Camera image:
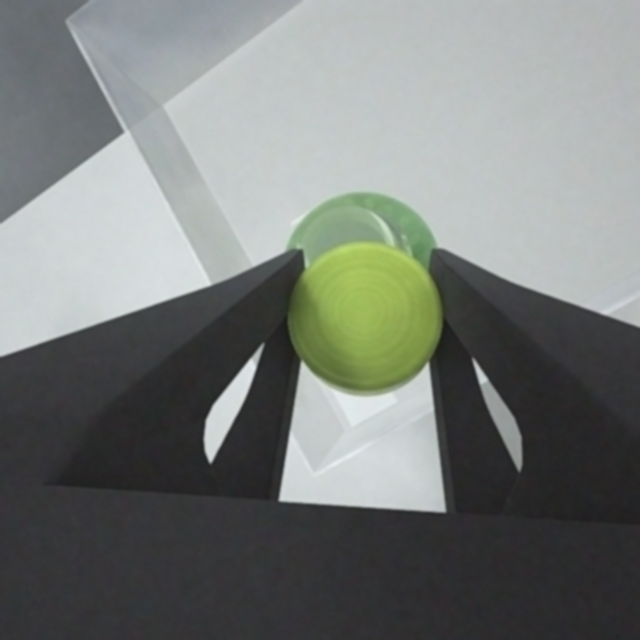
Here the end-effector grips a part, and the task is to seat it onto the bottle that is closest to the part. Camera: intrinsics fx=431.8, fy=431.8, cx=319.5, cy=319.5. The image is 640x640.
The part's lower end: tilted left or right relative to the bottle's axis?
left
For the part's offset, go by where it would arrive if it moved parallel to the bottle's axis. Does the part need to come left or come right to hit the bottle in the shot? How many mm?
Left, 10 mm
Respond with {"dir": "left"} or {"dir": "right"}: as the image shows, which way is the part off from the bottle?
{"dir": "right"}
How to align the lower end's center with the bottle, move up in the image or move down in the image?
up
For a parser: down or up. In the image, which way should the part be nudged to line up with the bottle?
up
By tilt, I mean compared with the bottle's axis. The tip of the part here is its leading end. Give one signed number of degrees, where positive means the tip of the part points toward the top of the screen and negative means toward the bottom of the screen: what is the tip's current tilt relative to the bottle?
-11.3
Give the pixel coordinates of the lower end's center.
(364, 325)
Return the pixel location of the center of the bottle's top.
(340, 248)
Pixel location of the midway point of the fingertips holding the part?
(366, 272)
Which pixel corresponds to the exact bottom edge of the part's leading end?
(364, 396)
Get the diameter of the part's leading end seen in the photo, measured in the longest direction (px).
142
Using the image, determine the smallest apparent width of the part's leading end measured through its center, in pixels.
137
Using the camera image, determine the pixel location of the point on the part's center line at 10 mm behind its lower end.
(363, 313)
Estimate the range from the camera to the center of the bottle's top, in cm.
12.4 cm
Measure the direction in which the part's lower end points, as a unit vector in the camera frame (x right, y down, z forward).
[0.12, 0.23, 0.96]
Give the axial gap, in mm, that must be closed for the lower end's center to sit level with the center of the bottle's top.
Can't tell exactly from nearly end-on: about 17 to 30 mm. A side view would help.
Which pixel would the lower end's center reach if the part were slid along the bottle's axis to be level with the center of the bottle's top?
(375, 327)
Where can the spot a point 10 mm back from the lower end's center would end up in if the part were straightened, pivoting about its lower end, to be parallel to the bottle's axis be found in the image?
(359, 324)
